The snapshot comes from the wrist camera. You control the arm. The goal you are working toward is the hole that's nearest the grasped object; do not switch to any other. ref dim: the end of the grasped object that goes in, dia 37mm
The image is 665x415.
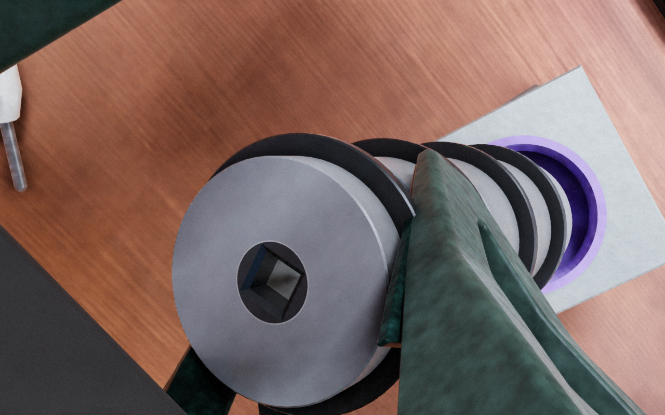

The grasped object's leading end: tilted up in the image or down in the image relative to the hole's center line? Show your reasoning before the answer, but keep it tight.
Leading end at (507, 221)
50 mm back along its center line: (452, 235)
If it were straight, that would be at (507, 222)
The difference has a component of 13.3 px down in the image
At about 4.27 px/mm, that's 13.3 / 4.27 = 3.1 mm
Its tail end leans asin(3.1 / 50) = 4° that way, so its leading end points up in the image
Answer: Up
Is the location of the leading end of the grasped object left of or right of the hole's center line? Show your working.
Leading end at (507, 221), hole at (522, 215)
Gap along the axis ≈ 5.3 mm
Pushed straight in, it lands at (507, 221)
Its miss has a component of 14.8 px left
Scale that way ≈ 3.44 px/mm
Offset = 14.8 / 3.44 = 4.3 mm
Answer: Left
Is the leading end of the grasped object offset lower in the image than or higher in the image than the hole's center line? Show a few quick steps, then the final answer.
Leading end at (507, 221), hole at (522, 215)
Gap along the axis ≈ 5.3 mm
Pushed straight in, it lands at (507, 221)
Its miss has a component of 5.4 px down in the image
Scale that way ≈ 3.35 px/mm
Offset = 5.4 / 3.35 = 1.6 mm
Answer: Lower
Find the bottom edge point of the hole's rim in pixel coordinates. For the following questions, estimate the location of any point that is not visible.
(522, 287)
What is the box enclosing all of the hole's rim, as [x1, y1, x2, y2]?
[449, 143, 597, 287]
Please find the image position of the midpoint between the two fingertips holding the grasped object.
(349, 231)
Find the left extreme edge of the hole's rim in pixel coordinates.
(449, 215)
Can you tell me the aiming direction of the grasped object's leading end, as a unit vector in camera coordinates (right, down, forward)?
[0.46, -0.05, 0.89]
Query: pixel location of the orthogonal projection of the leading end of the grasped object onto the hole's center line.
(522, 215)
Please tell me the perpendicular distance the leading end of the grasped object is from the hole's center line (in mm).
4.6 mm
